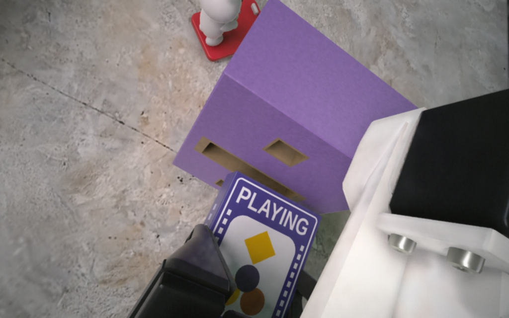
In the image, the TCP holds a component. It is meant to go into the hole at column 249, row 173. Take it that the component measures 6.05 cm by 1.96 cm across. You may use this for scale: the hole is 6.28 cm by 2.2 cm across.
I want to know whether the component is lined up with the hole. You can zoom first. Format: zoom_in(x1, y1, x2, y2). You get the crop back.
zoom_in(140, 78, 380, 318)
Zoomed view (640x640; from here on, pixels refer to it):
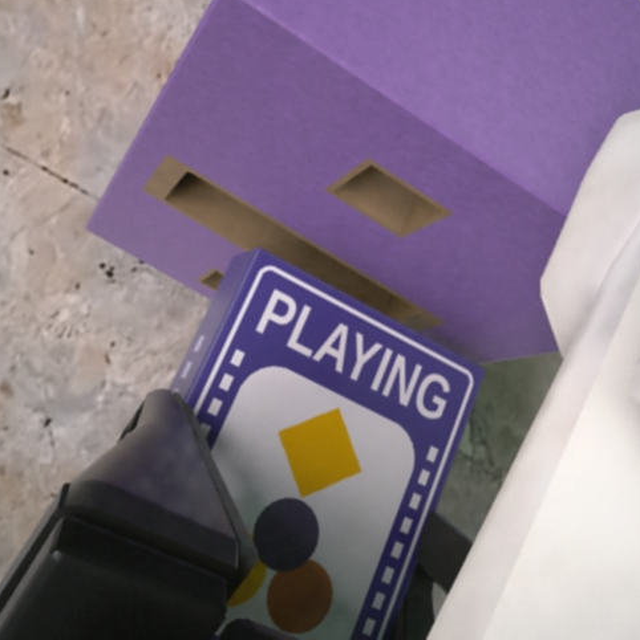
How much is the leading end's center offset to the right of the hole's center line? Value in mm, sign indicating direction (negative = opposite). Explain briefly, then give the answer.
Leading end at (359, 311), hole at (291, 255)
Gap along the axis ≈ 6.1 mm
Pushed straight in, it lands at (369, 288)
Its miss has a component of 84.2 px right
Scale that way ≈ 4.31 px/mm
Offset = 84.2 / 4.31 = 19.5 mm
So: 19.5
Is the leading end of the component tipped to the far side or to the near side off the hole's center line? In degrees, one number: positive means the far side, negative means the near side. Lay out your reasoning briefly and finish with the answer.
If it were straight, the component would be seen about 70° from end-on
It's seen about 78° from end-on
Its tail end leans 78 - 70 = 8° to the far side, so its leading end points to the near side
So: -8
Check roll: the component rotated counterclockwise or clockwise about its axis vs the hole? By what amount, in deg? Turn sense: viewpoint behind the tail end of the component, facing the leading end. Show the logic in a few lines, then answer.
Across its leading end, its midline runs from (245, 250) to (464, 367)
Matched to the hole, that would run from (244, 250) to (465, 367)
So it's rolled about 1° clockwise
So: 1 degree clockwise
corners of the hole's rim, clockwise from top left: (187, 170), (423, 312), (378, 325), (163, 199)
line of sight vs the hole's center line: 68 degrees
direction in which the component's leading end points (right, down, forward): [0.40, -0.87, 0.30]
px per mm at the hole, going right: 4.3
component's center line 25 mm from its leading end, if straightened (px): (317, 412)
